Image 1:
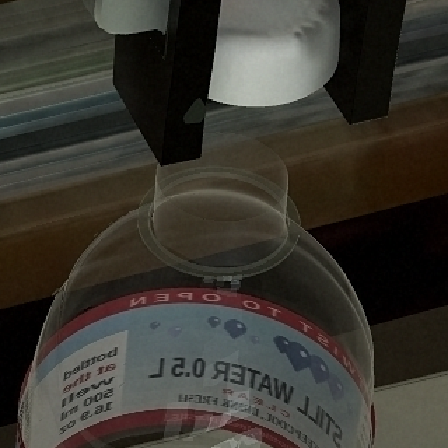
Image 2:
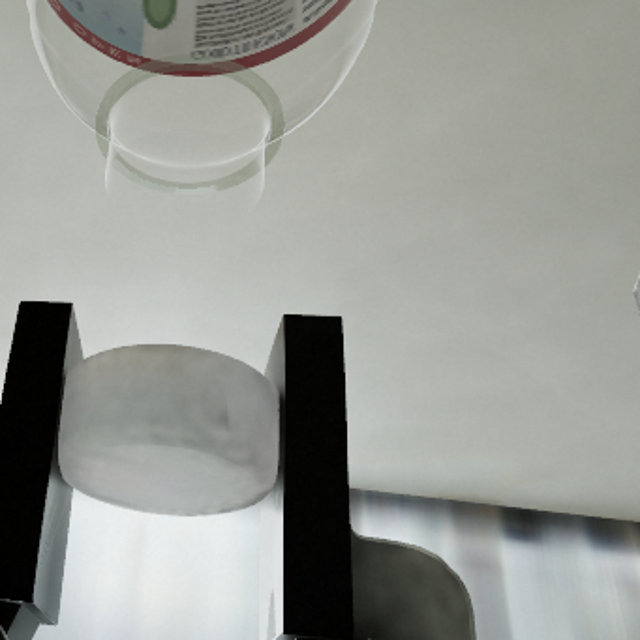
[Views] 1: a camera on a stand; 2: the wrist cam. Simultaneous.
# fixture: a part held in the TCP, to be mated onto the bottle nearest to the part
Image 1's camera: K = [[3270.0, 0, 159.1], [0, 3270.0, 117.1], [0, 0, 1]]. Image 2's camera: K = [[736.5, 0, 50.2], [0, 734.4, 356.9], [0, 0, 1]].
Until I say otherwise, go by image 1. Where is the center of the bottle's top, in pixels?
(222, 176)
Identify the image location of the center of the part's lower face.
(250, 54)
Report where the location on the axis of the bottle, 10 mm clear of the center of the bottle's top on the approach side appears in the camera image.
(225, 131)
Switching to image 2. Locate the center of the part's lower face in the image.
(168, 399)
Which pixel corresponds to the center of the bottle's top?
(182, 186)
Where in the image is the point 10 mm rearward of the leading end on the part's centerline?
(162, 470)
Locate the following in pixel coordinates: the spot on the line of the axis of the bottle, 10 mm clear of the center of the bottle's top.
(177, 243)
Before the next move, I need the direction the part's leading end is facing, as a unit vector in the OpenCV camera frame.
[0.15, -0.86, 0.50]
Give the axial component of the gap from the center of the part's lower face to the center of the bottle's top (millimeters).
31
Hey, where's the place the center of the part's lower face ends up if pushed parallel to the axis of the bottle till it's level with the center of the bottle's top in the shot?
(184, 211)
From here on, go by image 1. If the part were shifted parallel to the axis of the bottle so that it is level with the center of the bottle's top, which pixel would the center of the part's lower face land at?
(238, 196)
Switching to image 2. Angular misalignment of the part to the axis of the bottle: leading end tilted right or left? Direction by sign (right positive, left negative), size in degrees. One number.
-1
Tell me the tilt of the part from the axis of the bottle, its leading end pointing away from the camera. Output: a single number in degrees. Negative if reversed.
+3
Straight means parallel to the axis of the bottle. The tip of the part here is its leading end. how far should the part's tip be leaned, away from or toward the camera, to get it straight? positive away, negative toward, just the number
-3°
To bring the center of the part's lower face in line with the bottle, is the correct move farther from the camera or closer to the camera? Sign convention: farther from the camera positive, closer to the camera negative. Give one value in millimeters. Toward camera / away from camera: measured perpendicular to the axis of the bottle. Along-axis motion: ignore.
-6
